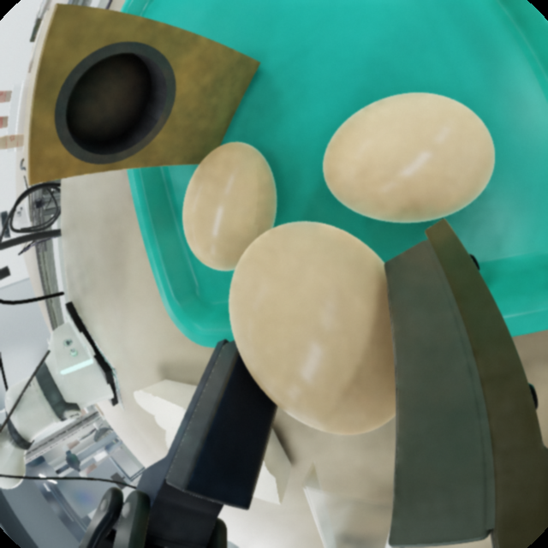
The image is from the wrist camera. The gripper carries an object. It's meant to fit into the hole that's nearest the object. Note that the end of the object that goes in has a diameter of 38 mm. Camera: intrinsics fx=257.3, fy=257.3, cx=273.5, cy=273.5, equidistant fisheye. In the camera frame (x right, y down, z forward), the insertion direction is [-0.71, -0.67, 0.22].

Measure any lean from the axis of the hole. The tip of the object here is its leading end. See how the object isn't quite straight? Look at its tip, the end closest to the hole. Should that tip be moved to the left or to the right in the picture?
Left

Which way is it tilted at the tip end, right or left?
right

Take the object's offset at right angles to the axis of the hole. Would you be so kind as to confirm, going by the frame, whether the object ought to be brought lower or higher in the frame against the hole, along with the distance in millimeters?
Higher, 8.8 mm

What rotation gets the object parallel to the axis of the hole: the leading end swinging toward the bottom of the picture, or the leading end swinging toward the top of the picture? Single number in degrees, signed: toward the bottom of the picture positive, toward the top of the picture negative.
18
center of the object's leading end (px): (264, 232)
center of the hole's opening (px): (119, 105)
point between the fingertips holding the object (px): (327, 315)
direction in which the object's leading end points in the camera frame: [-0.53, -0.84, -0.04]
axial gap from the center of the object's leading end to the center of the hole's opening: 76.6 mm
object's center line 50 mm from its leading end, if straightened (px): (417, 377)
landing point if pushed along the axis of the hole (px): (131, 119)
